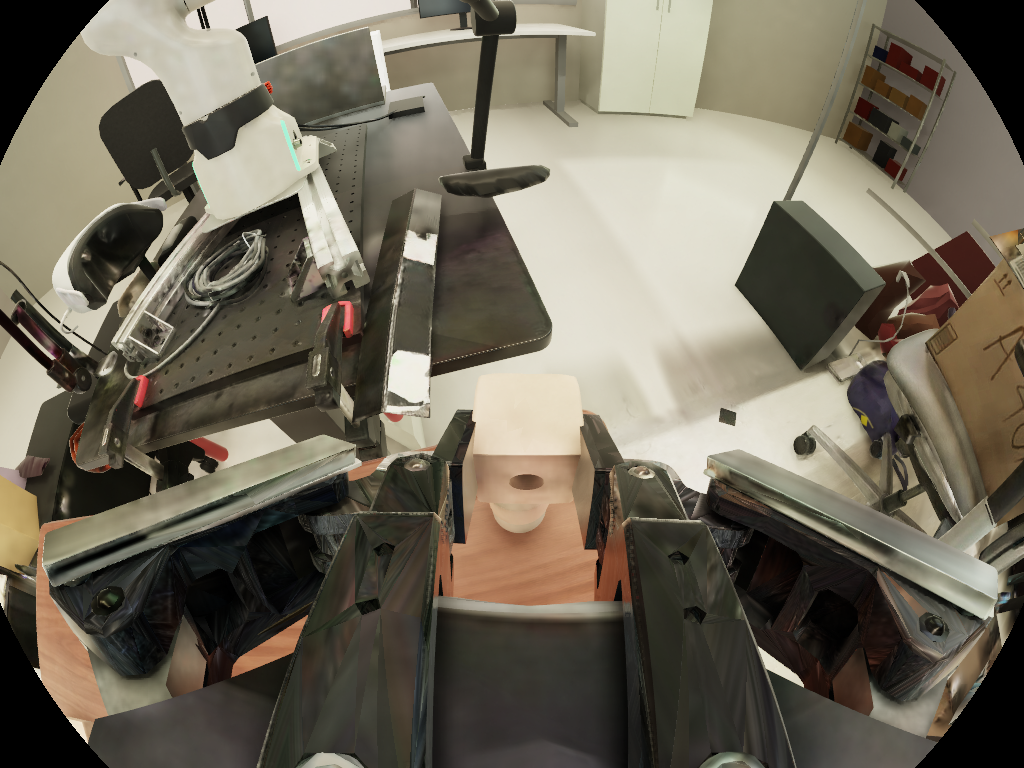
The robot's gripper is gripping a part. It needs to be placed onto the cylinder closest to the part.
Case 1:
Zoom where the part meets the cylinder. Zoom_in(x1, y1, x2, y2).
zoom_in(390, 380, 610, 600)
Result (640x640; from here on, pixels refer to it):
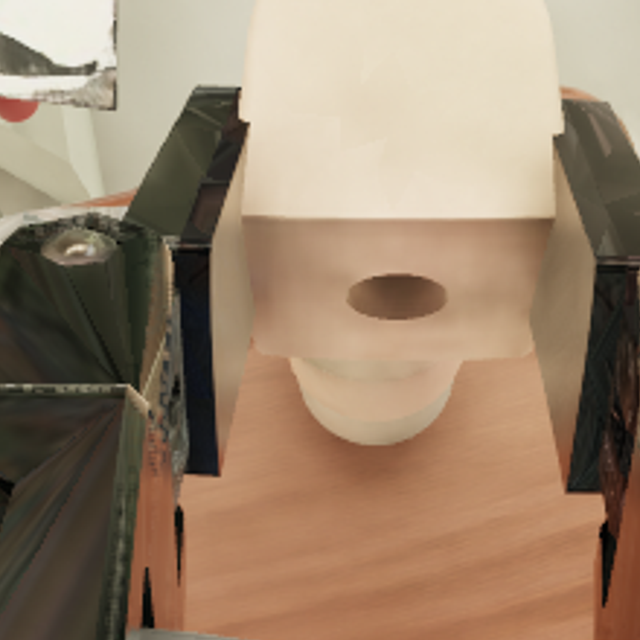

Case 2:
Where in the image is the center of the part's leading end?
(394, 250)

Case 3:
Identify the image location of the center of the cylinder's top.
(372, 279)

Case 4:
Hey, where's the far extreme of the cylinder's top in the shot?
(370, 180)

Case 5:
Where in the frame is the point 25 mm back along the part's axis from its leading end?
(400, 120)

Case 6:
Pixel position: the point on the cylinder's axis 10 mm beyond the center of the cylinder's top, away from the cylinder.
(371, 253)

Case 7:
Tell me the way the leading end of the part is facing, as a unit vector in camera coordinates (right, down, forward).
[0.01, 0.67, 0.75]

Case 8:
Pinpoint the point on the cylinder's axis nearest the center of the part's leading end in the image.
(369, 209)

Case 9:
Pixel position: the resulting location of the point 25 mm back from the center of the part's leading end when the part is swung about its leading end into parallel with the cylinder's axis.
(395, 157)

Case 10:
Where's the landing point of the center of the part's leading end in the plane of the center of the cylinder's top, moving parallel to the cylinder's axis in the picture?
(394, 314)

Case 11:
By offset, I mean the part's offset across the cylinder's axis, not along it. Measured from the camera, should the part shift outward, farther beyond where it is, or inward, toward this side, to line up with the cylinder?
Outward

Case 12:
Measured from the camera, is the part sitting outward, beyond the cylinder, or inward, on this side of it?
Inward

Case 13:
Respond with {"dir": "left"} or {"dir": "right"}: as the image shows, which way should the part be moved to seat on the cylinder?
{"dir": "left"}

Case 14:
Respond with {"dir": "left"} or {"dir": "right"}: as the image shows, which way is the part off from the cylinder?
{"dir": "right"}

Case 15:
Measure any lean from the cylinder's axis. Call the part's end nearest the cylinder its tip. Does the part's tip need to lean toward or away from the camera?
It needs to lean away from the camera.

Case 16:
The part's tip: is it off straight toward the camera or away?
Toward, by 9°.

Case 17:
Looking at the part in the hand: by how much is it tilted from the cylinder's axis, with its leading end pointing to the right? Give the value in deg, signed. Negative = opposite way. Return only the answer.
-1

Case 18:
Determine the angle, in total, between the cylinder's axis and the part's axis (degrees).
9 deg
